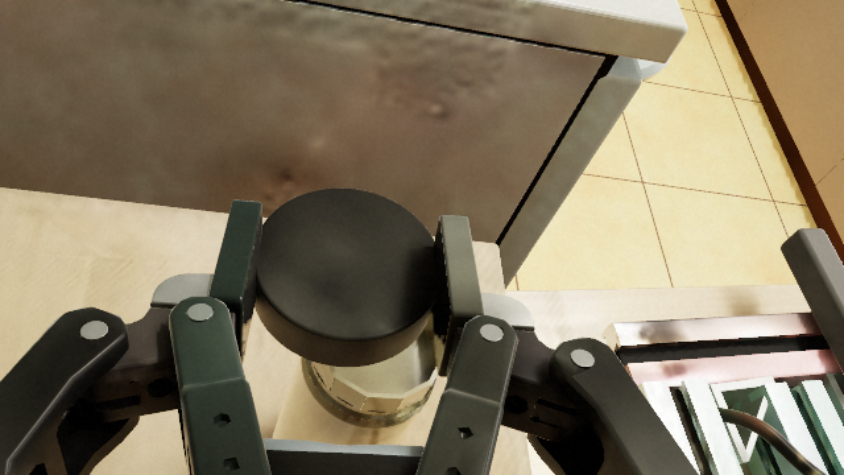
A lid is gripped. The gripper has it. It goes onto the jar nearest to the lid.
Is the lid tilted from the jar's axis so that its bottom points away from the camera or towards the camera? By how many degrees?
0°

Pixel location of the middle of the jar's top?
[382, 336]

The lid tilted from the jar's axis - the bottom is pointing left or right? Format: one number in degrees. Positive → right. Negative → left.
5

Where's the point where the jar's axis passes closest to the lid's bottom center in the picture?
[411, 276]

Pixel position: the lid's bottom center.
[343, 287]

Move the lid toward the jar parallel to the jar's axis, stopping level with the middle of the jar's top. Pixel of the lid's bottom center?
[321, 348]

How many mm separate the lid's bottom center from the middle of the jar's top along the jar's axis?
34.7 mm

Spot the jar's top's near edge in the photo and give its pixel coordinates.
[360, 393]

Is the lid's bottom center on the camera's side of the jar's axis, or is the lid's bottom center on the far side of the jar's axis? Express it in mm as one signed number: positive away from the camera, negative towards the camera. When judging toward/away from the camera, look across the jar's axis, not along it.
-12.1

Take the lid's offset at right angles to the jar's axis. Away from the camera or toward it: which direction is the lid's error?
Toward the camera.

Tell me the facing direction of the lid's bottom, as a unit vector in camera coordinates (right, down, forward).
[-0.18, 0.61, 0.77]
